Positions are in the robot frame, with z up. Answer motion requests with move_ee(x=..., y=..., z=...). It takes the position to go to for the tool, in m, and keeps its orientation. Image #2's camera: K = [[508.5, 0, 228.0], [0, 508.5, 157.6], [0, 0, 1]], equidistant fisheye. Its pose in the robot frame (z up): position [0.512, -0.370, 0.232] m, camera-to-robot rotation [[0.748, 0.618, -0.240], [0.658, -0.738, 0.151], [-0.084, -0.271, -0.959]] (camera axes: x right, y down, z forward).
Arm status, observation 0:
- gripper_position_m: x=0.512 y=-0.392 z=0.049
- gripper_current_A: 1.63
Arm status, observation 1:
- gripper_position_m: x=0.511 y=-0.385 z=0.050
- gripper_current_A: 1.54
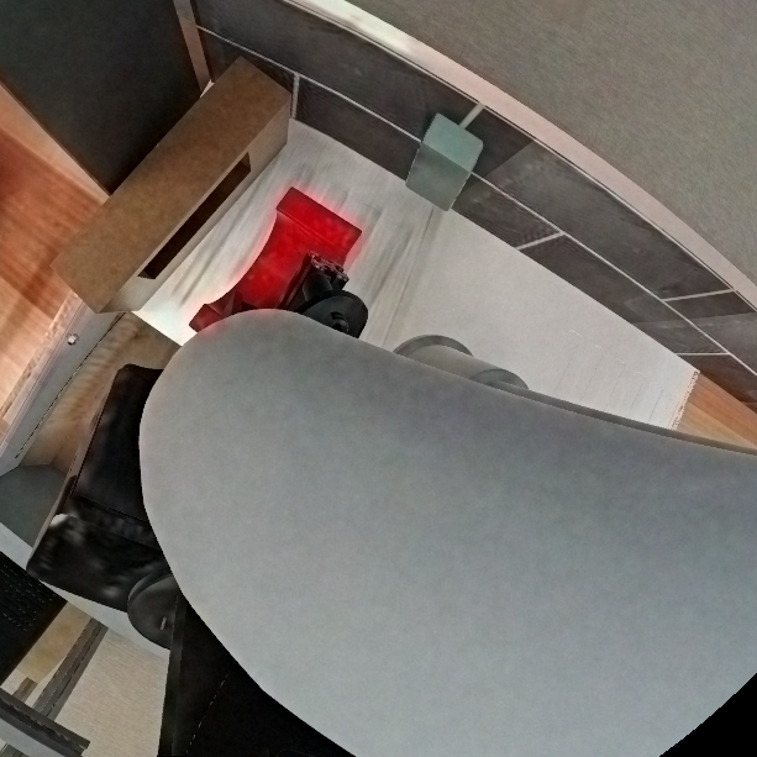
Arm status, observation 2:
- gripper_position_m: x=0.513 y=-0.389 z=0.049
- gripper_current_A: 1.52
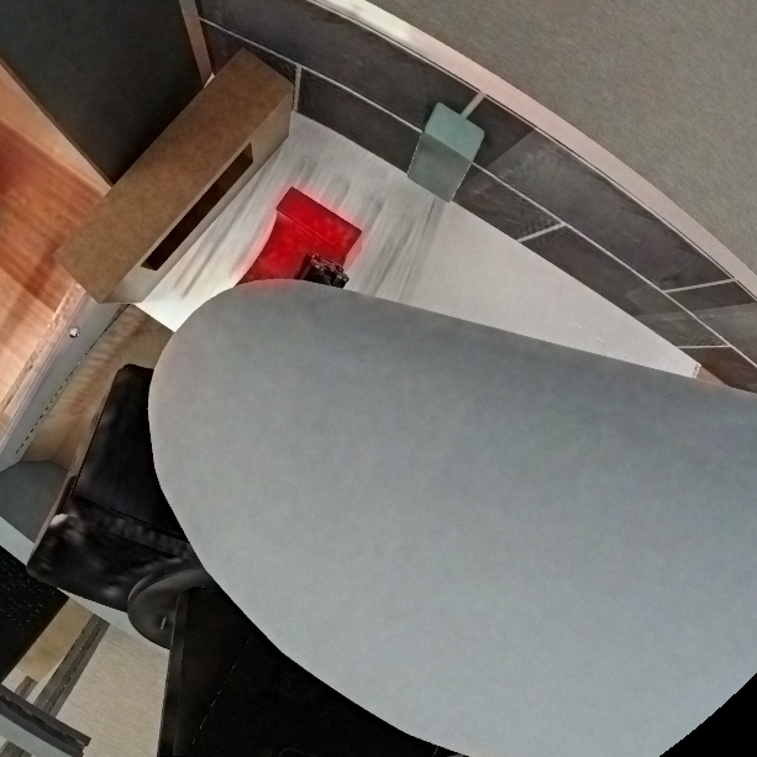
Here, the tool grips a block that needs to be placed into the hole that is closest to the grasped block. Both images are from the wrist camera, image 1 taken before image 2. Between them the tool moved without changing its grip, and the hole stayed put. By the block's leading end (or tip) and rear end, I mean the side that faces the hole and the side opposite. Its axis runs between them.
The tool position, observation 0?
x=0.512 y=-0.392 z=0.049

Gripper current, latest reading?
1.52 A
